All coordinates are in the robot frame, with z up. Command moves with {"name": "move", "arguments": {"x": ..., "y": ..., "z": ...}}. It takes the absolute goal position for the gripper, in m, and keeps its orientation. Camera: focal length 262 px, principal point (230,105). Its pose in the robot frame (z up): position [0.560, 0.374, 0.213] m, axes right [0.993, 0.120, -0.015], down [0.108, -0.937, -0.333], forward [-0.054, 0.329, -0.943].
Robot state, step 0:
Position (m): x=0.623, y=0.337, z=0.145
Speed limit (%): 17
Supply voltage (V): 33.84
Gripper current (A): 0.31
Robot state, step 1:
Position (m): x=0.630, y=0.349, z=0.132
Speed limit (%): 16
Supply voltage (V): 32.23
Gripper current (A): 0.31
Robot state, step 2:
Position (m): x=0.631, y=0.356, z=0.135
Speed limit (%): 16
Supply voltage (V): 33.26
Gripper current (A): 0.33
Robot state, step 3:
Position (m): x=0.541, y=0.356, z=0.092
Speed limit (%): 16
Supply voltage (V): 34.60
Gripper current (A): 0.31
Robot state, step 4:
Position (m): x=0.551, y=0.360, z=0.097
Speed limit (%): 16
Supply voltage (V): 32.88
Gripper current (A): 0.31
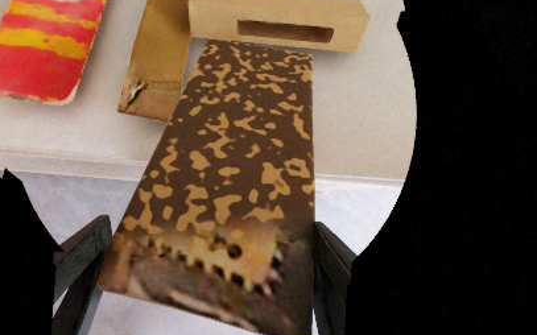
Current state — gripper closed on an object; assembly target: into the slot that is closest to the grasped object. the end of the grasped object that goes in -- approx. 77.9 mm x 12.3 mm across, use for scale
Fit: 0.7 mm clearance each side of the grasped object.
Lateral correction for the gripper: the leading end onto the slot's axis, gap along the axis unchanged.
{"name": "move", "arguments": {"x": 0.570, "y": 0.361, "z": 0.099}}
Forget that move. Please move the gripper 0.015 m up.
{"name": "move", "arguments": {"x": 0.551, "y": 0.360, "z": 0.112}}
